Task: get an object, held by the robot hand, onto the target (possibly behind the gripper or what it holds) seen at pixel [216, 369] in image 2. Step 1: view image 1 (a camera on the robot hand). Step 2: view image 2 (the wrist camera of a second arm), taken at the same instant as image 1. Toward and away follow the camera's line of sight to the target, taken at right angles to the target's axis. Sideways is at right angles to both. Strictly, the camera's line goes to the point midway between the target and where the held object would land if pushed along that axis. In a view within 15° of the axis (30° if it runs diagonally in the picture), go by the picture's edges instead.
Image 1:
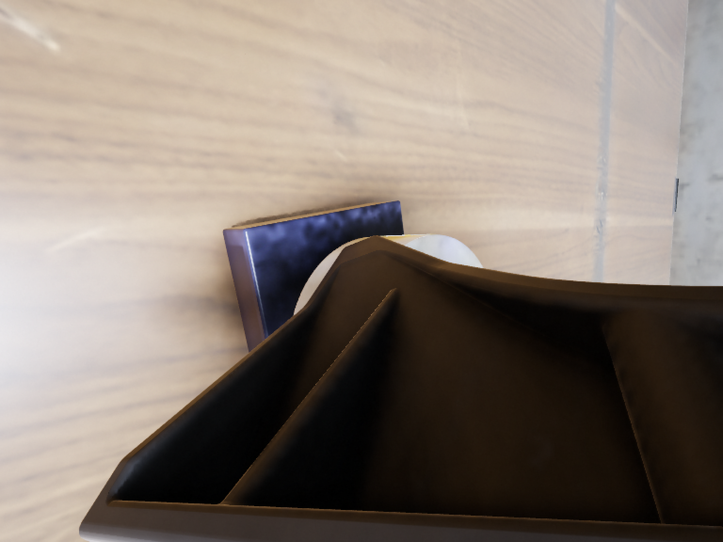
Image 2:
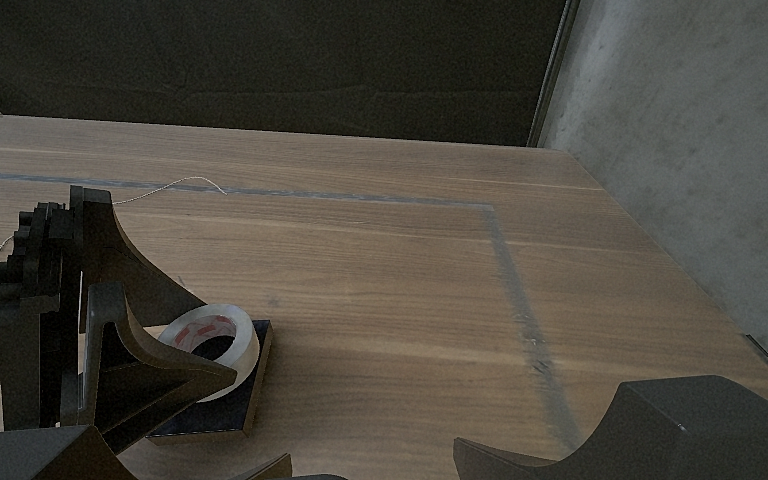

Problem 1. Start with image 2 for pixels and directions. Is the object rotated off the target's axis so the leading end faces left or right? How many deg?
Left, 3°
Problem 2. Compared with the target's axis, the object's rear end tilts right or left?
Right
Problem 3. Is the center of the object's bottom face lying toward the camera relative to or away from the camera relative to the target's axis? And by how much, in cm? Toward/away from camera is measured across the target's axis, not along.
Away, 0.2 cm
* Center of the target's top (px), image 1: [353, 337]
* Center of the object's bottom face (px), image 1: [372, 333]
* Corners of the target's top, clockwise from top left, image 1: [242, 227], [401, 199], [426, 409], [298, 497]
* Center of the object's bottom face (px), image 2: [215, 358]
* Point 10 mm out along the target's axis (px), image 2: [212, 363]
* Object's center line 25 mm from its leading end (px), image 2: [205, 341]
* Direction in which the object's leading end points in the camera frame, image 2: [-0.08, 0.78, 0.62]
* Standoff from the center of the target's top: 1.0 cm
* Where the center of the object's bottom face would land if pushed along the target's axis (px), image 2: [219, 364]
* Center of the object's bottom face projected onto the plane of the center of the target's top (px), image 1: [354, 327]
